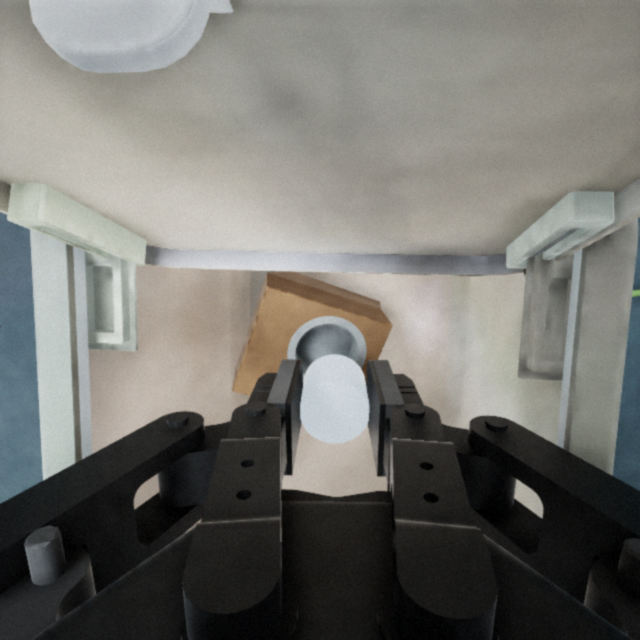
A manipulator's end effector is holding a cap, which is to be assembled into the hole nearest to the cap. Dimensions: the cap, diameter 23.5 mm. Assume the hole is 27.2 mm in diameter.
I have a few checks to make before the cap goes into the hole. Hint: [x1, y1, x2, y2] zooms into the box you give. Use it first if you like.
[270, 290, 430, 450]
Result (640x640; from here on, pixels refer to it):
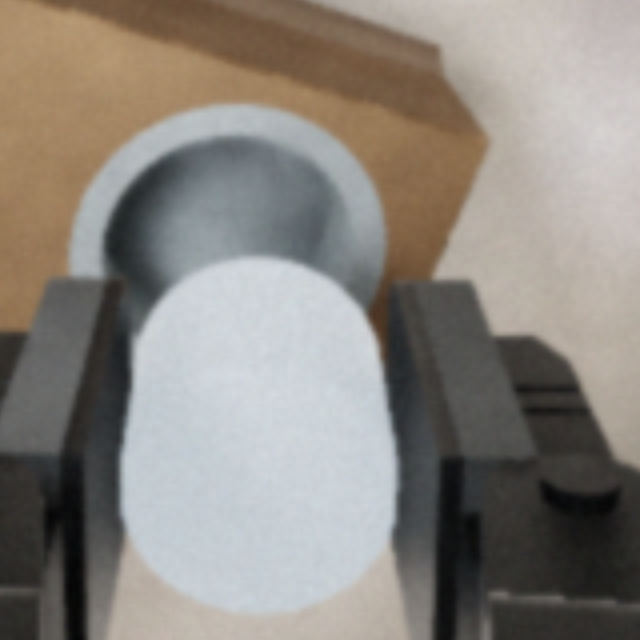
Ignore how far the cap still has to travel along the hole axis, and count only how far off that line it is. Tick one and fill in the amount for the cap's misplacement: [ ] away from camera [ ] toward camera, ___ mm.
Away from camera, 2 mm
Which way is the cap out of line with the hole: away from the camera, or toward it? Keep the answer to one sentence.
It is out of line away from the camera.
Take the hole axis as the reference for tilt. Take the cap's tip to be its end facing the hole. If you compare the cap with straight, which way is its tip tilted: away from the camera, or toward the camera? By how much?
Away from the camera, 5.3 degrees
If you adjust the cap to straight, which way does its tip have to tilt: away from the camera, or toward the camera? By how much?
Toward the camera, 5.3 degrees
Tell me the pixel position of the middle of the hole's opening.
(229, 255)
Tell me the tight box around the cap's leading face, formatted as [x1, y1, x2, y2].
[135, 257, 380, 482]
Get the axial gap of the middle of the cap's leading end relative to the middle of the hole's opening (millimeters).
22
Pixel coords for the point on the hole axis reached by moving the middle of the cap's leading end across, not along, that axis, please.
(258, 351)
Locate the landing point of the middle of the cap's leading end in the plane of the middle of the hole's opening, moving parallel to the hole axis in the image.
(228, 273)
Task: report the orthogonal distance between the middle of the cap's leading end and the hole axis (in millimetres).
2
